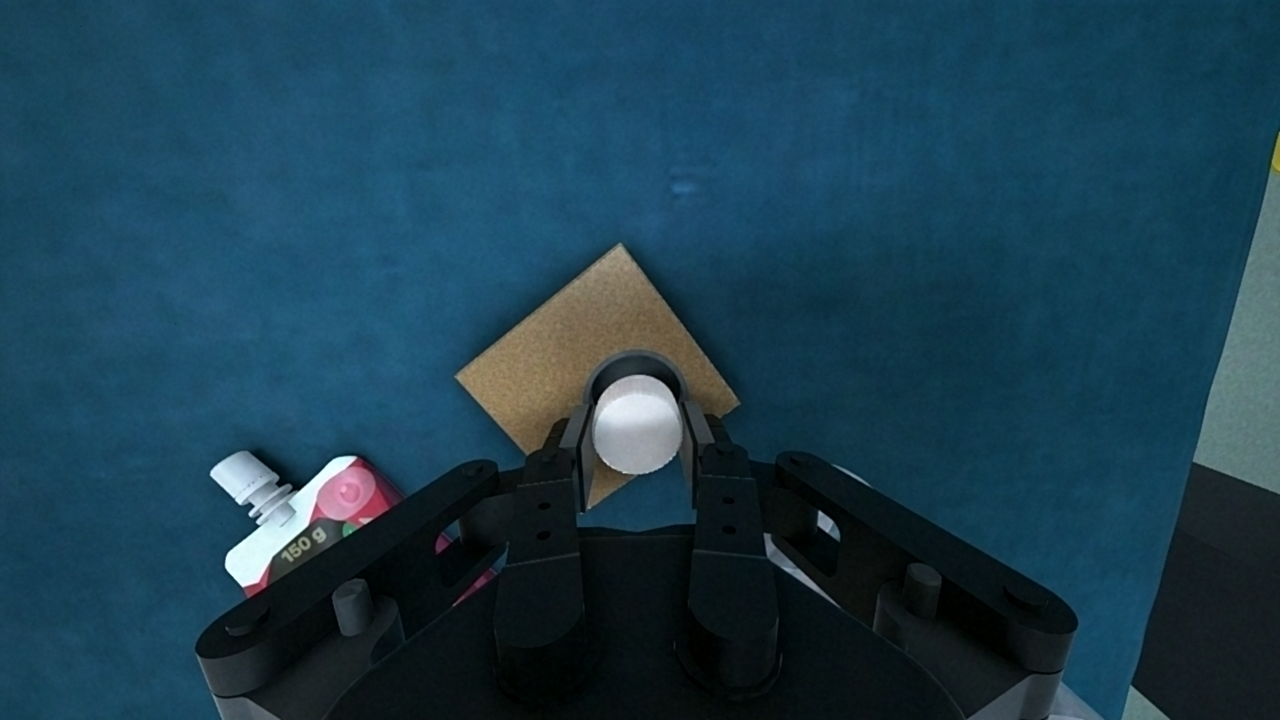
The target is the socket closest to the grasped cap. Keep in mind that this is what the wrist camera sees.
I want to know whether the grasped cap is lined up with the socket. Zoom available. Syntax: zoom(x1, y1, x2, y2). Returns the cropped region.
zoom(520, 300, 720, 500)
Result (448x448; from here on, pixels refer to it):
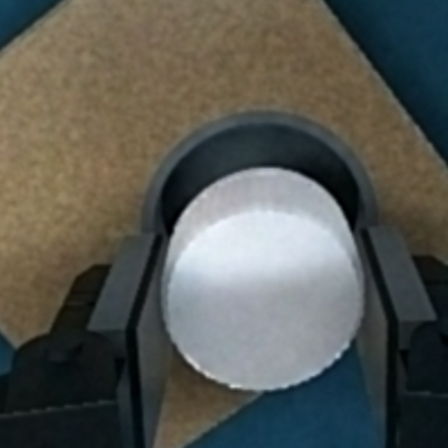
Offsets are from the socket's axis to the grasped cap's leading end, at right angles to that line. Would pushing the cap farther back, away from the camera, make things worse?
Yes
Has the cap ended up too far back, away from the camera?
Yes
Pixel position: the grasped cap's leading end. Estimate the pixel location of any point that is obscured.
[261, 254]
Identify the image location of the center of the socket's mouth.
[259, 225]
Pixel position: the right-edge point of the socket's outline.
[366, 226]
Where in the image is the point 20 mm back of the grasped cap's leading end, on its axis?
[262, 301]
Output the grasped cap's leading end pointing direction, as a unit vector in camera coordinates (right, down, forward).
[-0.02, -0.24, 0.97]
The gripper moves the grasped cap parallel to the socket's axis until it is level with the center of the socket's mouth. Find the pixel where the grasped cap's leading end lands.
[261, 252]
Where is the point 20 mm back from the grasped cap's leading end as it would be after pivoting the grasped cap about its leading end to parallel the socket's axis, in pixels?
[260, 301]
